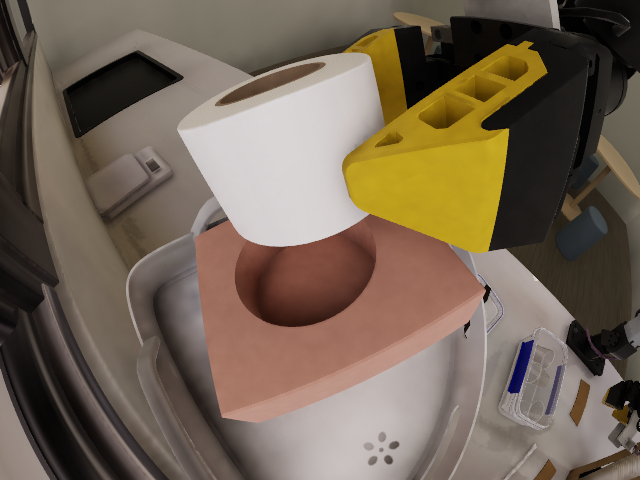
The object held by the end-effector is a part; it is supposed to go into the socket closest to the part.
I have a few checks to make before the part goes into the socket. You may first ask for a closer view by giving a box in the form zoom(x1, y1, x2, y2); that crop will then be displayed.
zoom(160, 30, 530, 400)
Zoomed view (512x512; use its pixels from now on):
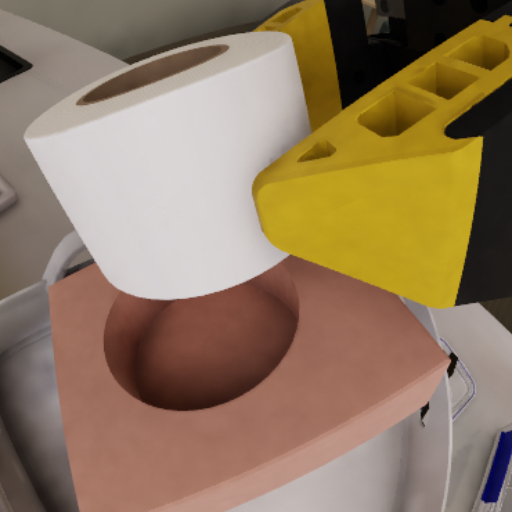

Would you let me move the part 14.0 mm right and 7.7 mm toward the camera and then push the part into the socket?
Not yet. That move goes the wrong way. Tilt the part's tail end 7° toward the camera, pivoting on its leading end. Move the part 14.0 mm left and 7.7 mm toward the camera. Then slide it straight in.

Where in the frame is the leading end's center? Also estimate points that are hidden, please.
(205, 215)

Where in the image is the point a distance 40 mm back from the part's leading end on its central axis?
(153, 78)

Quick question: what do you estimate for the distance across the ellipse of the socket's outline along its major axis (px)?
204 px

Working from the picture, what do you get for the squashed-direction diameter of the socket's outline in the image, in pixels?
161 px

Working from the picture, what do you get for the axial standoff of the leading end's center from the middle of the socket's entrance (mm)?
28.1 mm

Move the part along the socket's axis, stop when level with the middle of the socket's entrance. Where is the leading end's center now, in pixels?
(228, 279)

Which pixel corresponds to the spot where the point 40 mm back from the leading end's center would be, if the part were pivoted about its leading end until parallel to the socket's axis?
(157, 81)

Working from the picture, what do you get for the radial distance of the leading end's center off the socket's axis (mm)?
16.0 mm
